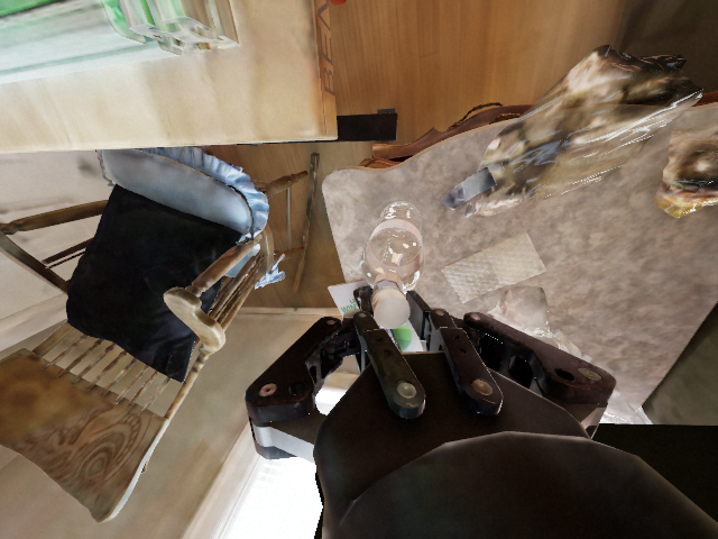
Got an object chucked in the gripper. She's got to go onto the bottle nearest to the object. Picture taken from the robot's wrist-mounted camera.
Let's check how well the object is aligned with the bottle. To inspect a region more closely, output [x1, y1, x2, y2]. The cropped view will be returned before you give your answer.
[330, 240, 450, 360]
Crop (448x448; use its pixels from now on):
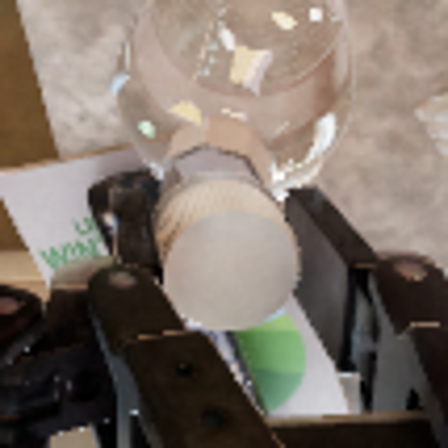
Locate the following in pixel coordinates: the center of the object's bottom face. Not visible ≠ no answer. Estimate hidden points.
[216, 236]
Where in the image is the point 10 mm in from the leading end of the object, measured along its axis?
[225, 258]
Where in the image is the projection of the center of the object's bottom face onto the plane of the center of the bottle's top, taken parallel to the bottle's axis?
[220, 212]
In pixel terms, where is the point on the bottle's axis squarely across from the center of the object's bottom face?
[207, 212]
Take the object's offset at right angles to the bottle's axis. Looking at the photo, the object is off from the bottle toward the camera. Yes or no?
No
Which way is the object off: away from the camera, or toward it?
away
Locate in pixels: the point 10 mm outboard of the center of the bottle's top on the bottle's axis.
[206, 217]
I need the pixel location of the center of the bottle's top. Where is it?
[211, 189]
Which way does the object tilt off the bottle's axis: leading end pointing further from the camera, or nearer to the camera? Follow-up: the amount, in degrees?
15 deg further
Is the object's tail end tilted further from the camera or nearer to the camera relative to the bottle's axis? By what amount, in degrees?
15 deg nearer
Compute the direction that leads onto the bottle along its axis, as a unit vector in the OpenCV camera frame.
[0.22, -0.50, 0.84]
